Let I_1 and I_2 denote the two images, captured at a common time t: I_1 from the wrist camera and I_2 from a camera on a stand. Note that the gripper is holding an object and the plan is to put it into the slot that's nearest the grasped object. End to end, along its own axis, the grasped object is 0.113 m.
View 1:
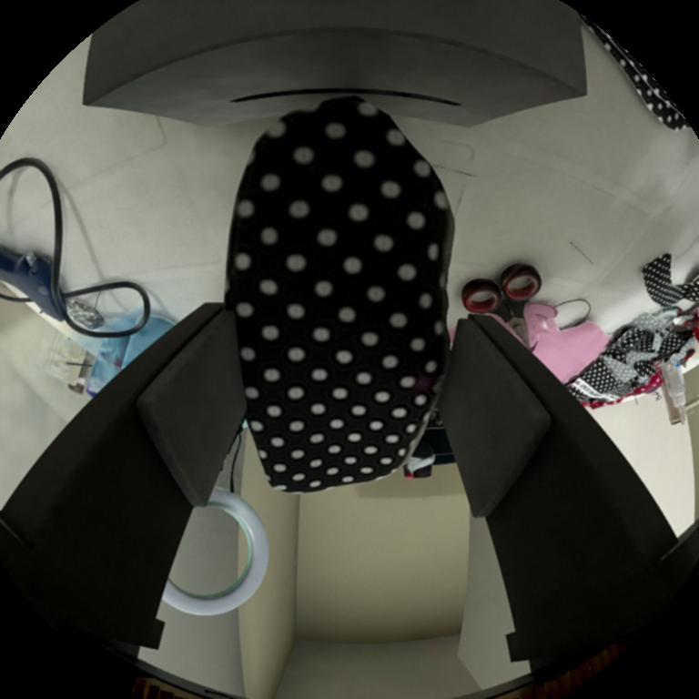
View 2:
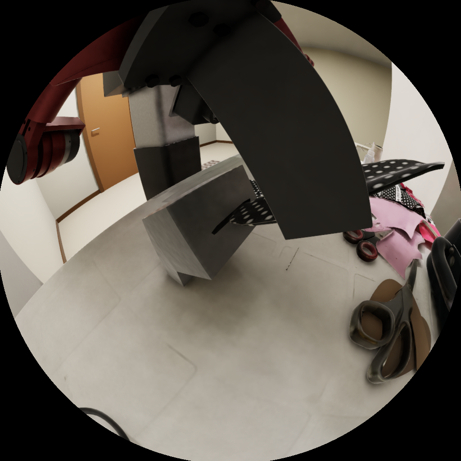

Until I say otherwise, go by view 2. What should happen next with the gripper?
Tilt the object's back end 5° down in the image and 2° farther from the camera, pivoting on its leading end. Then push it straight in.
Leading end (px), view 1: [344, 96]
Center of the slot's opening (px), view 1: [345, 90]
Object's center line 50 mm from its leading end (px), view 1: [338, 328]
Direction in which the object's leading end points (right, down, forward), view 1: [0.03, -0.88, -0.48]
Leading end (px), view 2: [235, 213]
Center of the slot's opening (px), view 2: [234, 213]
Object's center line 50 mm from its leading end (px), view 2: [310, 190]
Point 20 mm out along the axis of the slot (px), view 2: [260, 208]
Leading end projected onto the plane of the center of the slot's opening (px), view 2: [234, 213]
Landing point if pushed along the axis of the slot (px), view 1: [344, 90]
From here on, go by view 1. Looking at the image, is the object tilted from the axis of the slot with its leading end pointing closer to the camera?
No
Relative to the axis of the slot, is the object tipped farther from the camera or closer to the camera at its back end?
Closer
